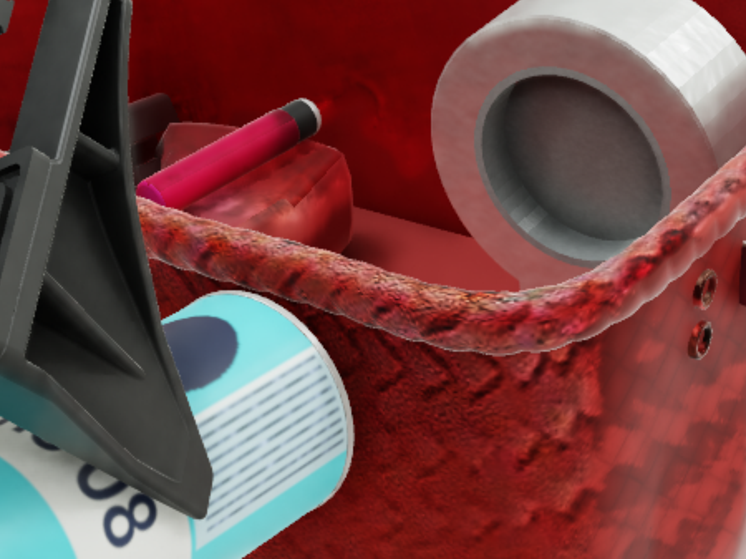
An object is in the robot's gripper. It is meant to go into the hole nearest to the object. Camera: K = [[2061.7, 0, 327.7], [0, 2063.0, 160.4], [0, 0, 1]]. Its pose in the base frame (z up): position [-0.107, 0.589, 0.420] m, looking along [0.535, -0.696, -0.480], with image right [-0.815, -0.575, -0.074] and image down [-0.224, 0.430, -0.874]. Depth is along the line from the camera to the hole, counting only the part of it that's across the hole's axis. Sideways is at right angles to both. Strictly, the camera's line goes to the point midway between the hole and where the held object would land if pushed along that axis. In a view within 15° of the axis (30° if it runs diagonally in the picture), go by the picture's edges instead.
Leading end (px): (257, 402)
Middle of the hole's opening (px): (569, 169)
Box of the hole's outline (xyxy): [481, 75, 661, 260]
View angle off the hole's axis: 41 degrees
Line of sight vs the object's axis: 47 degrees
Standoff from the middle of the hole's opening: 154.8 mm
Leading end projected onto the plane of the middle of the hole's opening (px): (550, 152)

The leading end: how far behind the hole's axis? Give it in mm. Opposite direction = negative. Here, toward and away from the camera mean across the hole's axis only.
+1.2

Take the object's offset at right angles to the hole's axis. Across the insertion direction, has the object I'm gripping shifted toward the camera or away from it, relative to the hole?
It has shifted away from the camera.

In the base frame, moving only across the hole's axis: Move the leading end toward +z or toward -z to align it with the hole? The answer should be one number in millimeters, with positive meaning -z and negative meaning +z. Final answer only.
+4.6

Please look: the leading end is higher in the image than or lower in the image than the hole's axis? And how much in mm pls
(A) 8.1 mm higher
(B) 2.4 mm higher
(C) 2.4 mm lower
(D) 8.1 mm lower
A

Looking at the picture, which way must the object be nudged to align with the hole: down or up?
Down

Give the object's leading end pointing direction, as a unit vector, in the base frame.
[-0.02, -0.99, -0.15]

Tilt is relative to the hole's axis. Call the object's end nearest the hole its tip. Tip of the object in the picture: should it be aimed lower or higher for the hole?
higher

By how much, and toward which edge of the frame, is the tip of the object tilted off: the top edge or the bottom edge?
7° toward the bottom edge

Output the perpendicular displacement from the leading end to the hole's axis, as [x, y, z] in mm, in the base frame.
[-6.8, 0.0, -4.6]

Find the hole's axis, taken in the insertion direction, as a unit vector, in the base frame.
[0.00, -1.00, 0.00]

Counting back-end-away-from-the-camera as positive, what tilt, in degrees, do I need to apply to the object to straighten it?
6 degrees
